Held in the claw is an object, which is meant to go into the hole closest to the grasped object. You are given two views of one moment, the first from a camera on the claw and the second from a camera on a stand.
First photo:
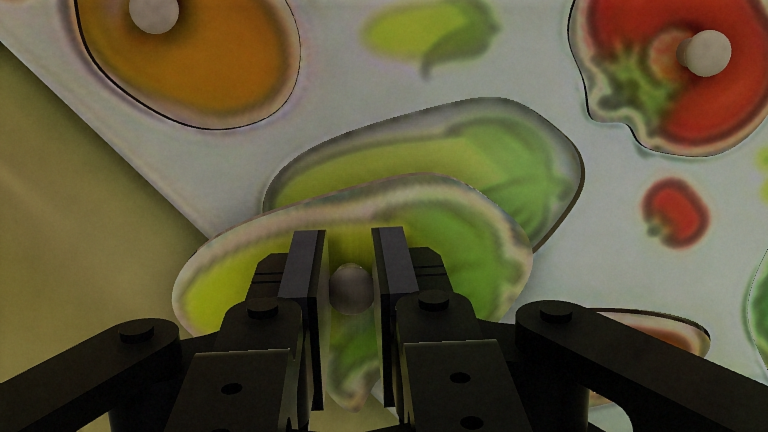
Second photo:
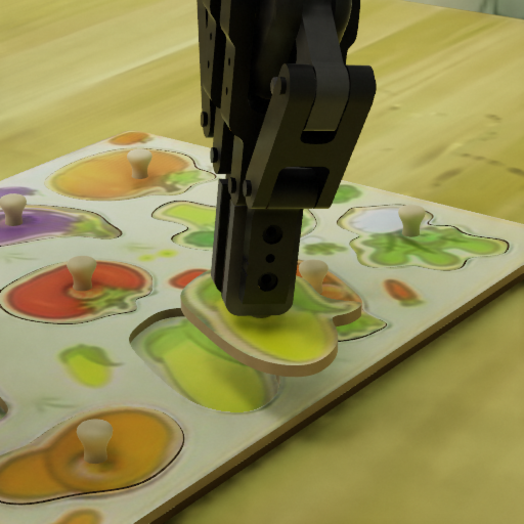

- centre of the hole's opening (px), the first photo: (429, 200)
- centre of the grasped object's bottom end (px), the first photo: (359, 282)
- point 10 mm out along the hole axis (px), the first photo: (434, 210)
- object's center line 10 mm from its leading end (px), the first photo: (360, 296)
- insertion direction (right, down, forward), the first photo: [-0.06, -0.24, 0.97]
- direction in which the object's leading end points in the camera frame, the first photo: [-0.07, -0.22, 0.97]
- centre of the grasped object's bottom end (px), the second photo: (267, 321)
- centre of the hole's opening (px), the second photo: (212, 354)
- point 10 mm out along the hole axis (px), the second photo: (212, 328)
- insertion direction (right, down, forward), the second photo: [-0.01, 0.92, 0.39]
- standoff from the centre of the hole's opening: 20 mm
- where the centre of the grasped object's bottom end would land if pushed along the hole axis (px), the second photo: (266, 375)
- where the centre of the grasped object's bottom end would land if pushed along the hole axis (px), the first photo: (356, 257)
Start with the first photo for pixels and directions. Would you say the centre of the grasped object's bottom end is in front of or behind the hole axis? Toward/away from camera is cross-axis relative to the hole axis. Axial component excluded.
behind
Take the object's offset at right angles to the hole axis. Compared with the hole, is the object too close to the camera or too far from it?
Too far
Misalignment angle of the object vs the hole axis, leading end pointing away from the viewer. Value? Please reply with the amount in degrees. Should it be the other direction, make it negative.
0.9
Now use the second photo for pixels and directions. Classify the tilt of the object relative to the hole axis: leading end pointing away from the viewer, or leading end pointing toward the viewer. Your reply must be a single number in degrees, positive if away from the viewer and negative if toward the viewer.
-0.3
